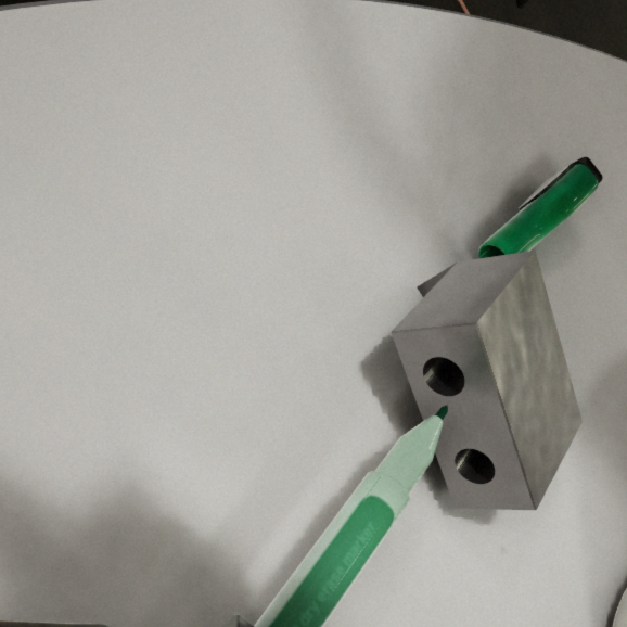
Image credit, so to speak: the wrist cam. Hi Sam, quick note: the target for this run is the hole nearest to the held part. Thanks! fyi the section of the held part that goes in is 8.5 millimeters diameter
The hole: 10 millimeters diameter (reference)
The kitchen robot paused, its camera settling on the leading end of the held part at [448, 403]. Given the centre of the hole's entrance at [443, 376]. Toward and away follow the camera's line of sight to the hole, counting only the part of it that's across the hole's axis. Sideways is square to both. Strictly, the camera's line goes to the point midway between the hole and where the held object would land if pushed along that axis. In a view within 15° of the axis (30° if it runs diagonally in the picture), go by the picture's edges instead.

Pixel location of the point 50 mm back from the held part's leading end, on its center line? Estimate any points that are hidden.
[317, 587]

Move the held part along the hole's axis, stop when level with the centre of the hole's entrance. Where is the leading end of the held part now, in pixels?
[456, 393]

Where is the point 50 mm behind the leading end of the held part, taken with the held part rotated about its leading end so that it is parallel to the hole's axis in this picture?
[334, 556]

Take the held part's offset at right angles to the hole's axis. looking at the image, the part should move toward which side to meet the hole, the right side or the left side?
the left side

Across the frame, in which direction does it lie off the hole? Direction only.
right

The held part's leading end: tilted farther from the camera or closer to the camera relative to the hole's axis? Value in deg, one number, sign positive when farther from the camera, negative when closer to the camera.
-15

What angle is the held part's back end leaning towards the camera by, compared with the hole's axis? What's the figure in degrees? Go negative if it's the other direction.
-15

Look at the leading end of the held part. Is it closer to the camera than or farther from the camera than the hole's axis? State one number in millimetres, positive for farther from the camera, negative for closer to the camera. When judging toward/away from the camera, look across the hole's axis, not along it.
1.5
